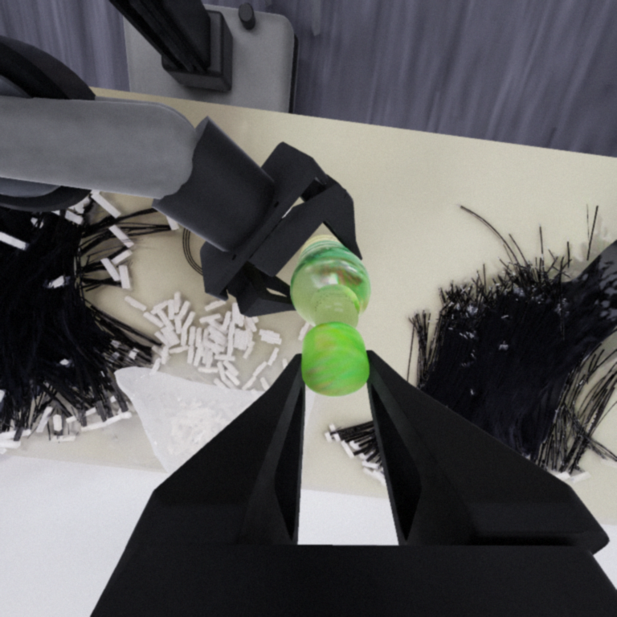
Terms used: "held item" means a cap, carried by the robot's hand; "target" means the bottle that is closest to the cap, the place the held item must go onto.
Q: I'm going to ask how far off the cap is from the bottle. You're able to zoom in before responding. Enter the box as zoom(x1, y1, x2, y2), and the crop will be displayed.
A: zoom(270, 270, 400, 400)
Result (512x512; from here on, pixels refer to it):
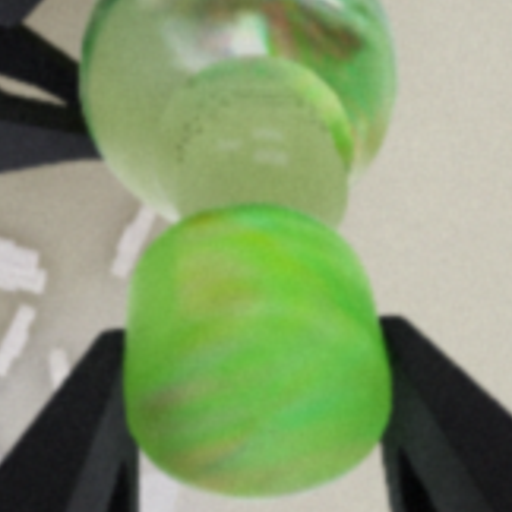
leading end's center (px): [247, 300]
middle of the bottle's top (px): [262, 195]
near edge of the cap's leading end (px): [230, 200]
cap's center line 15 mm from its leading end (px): [255, 386]
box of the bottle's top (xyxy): [175, 112, 349, 273]
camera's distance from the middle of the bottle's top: 13.9 cm
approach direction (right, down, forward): [0.03, -0.34, 0.94]
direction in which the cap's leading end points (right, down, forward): [0.03, -0.50, 0.87]
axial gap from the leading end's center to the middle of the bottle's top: 18.9 mm
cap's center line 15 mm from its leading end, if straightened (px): [255, 366]

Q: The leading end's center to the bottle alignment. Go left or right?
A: right

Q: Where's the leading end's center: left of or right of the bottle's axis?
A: left

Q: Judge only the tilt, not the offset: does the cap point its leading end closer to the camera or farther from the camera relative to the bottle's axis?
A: closer

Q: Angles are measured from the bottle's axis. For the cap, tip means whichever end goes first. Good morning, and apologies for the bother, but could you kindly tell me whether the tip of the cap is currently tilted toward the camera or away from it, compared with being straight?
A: Toward

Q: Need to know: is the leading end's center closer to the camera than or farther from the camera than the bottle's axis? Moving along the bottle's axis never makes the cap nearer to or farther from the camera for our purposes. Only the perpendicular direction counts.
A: farther

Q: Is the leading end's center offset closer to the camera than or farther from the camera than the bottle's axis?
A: farther
